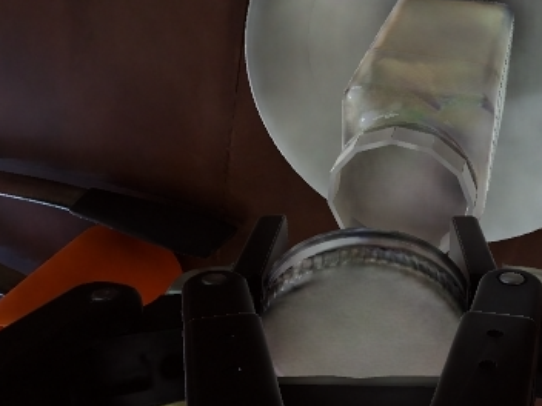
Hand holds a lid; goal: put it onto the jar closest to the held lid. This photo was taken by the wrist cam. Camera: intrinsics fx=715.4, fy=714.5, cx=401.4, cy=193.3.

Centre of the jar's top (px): (398, 204)

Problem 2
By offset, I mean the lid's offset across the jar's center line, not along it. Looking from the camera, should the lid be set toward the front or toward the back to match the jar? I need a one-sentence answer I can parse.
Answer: It should be set toward the back.

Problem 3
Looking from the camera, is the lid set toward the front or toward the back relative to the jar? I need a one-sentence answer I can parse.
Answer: It is set toward the front.
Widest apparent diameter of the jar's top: 148 px
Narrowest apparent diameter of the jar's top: 118 px
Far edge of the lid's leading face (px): (343, 377)
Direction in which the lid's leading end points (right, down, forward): [0.00, -0.57, 0.82]
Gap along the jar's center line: 40 mm
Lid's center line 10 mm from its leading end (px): (364, 344)

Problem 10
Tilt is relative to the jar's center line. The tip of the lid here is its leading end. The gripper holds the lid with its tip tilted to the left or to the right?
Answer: The tip is tilted to the left.
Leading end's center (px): (366, 308)
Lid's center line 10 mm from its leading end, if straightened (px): (354, 343)
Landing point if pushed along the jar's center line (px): (402, 200)
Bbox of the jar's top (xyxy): [327, 140, 472, 261]
